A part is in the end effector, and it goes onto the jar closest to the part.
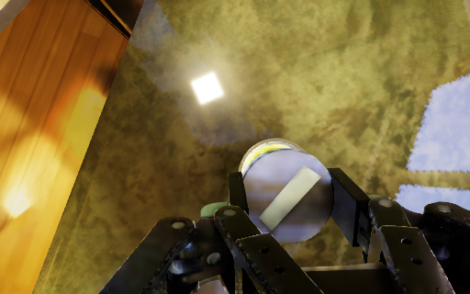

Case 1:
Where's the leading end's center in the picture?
(283, 192)

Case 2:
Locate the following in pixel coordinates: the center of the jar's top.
(277, 177)

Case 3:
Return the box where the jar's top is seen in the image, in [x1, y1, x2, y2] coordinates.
[240, 139, 316, 214]

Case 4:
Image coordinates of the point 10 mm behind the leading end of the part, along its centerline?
(287, 195)

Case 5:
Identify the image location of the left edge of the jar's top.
(239, 176)

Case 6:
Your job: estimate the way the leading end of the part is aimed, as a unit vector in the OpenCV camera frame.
[-0.01, 0.01, 1.00]

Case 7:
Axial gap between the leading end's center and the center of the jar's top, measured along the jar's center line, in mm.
Unclear from nearly end-on: about 1 to 19 mm. A side view would settle it.

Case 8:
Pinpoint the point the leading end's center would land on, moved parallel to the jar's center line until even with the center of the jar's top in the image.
(283, 192)

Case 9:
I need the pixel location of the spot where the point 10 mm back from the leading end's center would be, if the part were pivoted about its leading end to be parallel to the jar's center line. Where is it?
(285, 194)

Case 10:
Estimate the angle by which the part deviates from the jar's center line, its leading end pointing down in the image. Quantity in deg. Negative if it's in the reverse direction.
-3

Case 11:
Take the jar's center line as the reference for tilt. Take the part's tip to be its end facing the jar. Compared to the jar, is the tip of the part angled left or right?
Left.

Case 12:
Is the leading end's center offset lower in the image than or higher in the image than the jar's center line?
Lower

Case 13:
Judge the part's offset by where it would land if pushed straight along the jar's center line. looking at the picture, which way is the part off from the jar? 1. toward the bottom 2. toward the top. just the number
1

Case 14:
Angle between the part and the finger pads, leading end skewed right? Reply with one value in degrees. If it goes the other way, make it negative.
3
